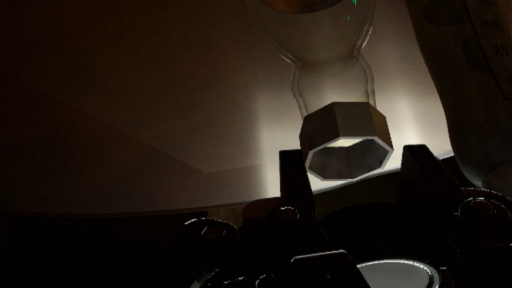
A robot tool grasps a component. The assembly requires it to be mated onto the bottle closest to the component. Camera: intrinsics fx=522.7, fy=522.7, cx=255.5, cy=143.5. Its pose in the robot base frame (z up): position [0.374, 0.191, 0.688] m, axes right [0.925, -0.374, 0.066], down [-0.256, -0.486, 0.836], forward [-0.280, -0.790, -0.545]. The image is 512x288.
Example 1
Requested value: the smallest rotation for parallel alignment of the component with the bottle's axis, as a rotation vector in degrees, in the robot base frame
[8, -3, 0]
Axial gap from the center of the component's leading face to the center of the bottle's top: 29.8 mm
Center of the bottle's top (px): (348, 160)
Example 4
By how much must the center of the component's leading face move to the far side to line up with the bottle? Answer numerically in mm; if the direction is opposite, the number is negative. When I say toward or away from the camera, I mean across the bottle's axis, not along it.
+7.3
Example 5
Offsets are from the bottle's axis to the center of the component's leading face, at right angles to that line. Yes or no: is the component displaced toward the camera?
Yes
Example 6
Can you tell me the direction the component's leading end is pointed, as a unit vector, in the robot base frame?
[-0.05, -0.14, -0.99]
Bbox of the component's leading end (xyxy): [302, 199, 423, 265]
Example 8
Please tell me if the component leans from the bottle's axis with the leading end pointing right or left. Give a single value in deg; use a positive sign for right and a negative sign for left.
-2
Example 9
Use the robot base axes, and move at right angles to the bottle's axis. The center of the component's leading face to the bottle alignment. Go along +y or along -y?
-y
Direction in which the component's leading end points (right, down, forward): [-0.06, -0.75, 0.66]
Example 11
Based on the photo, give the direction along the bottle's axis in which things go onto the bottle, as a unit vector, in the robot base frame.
[0.00, 0.00, -1.00]
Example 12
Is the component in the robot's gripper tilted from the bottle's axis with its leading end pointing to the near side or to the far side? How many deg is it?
8° to the far side
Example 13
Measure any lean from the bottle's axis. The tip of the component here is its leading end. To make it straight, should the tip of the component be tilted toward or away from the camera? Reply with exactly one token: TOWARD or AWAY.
TOWARD
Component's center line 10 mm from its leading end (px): (370, 266)
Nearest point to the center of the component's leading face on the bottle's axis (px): (364, 244)
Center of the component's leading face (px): (363, 235)
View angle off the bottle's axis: 60°
